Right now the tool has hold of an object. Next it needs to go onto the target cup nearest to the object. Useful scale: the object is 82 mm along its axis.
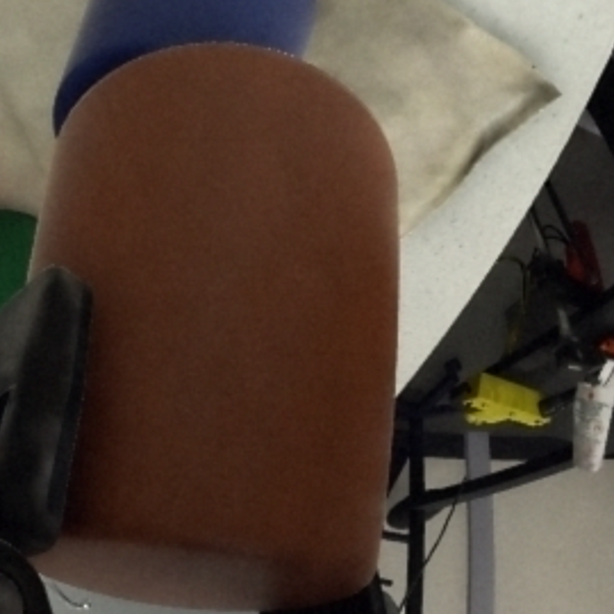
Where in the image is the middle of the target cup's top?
(154, 146)

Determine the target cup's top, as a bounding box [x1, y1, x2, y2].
[51, 51, 263, 222]

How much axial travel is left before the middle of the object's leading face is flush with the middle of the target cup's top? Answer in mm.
11 mm

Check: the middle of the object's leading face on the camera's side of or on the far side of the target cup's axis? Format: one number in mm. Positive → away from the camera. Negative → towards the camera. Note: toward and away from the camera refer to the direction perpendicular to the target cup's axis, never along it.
0

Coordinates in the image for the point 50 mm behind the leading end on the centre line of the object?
(202, 397)

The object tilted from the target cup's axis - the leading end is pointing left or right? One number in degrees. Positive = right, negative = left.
-3.2

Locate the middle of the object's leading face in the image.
(222, 199)

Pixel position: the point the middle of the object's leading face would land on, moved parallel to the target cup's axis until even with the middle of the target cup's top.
(228, 167)

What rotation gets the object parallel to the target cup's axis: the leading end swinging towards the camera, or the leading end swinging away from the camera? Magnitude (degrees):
towards, 4.3°

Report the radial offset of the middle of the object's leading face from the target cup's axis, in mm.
18 mm
